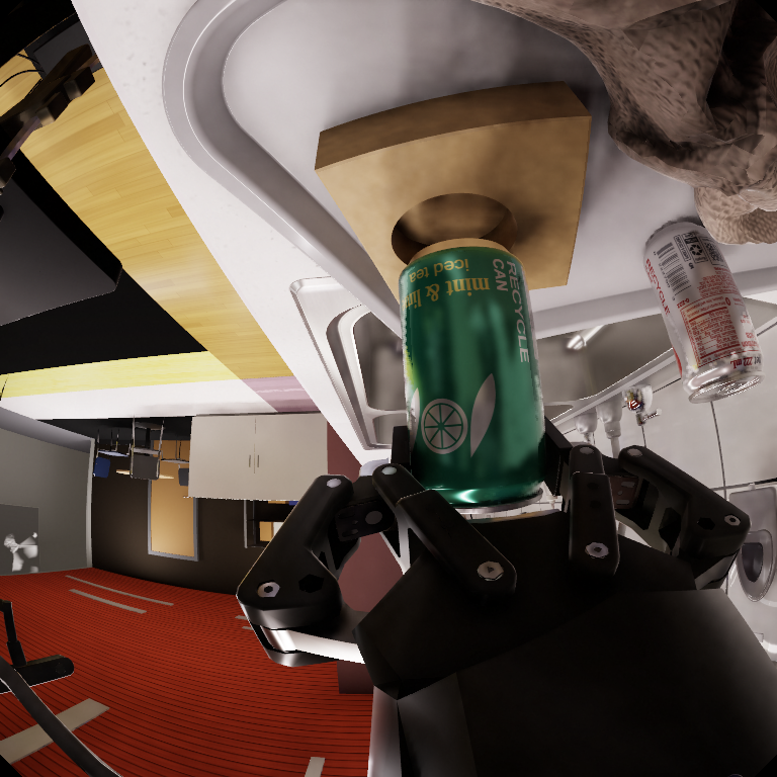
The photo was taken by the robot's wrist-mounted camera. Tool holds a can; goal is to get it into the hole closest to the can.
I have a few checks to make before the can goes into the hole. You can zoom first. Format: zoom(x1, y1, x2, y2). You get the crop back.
zoom(270, 110, 700, 540)
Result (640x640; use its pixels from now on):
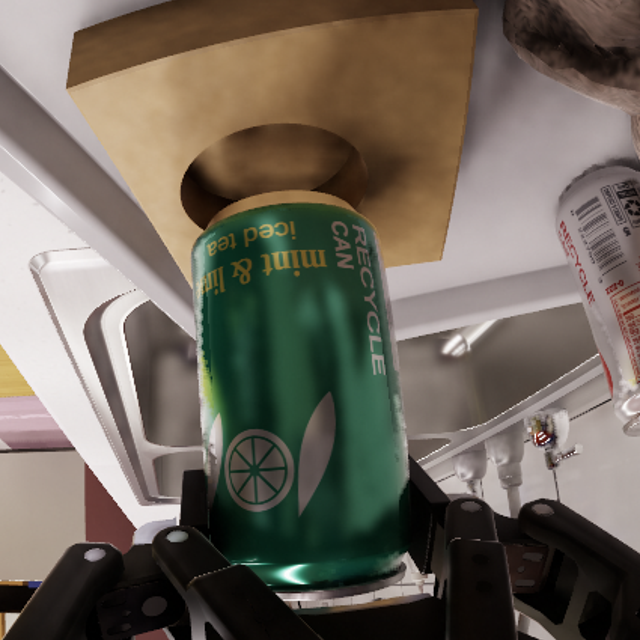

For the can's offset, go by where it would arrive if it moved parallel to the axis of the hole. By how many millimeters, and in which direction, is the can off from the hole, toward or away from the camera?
2.9 mm away from the camera

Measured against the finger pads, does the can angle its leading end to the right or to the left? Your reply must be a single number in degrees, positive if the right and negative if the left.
0.3

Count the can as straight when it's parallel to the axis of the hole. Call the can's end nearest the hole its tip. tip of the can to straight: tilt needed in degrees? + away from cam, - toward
+10.8°

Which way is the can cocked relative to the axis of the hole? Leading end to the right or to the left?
right

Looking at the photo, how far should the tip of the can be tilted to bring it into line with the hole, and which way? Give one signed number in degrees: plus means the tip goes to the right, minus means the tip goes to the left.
-1.9°

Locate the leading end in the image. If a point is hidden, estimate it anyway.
(282, 225)

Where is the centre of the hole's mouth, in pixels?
(275, 191)

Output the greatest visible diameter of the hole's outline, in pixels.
189

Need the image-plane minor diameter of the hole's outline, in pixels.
119

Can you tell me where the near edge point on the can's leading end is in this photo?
(275, 189)

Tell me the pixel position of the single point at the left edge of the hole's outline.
(183, 207)

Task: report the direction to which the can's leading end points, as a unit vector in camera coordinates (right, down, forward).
[-0.06, -0.99, 0.11]

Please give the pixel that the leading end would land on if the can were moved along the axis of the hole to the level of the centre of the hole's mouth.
(277, 197)
